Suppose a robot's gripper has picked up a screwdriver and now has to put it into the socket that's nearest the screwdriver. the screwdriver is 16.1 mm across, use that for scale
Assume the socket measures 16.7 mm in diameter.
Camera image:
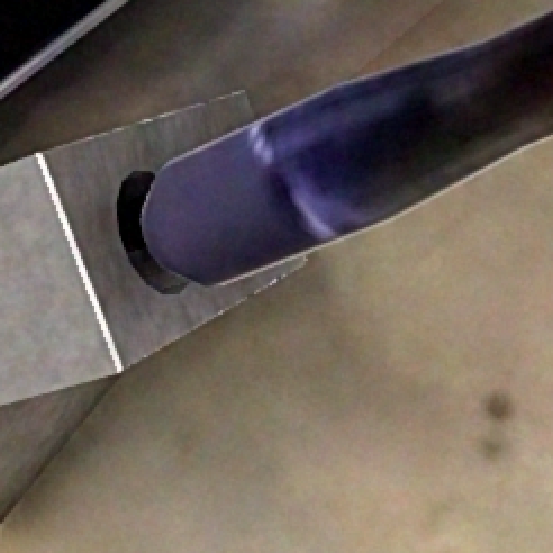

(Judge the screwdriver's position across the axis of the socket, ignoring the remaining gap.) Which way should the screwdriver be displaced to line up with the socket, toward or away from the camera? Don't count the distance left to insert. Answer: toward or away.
away
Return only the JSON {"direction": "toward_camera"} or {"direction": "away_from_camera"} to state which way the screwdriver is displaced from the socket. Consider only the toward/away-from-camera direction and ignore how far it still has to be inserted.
{"direction": "toward_camera"}
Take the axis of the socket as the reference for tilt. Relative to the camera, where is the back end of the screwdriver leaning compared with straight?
Toward the camera
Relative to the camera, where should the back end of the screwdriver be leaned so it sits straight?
Away from the camera
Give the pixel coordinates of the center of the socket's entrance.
(156,232)
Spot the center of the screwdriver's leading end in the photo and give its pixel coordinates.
(166,235)
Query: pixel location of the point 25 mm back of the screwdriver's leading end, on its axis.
(338,164)
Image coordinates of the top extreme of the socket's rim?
(135,169)
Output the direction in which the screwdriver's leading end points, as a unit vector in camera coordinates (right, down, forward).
[-0.80, 0.27, 0.53]
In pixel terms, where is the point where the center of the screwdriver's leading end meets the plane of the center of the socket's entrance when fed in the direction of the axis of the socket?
(123,249)
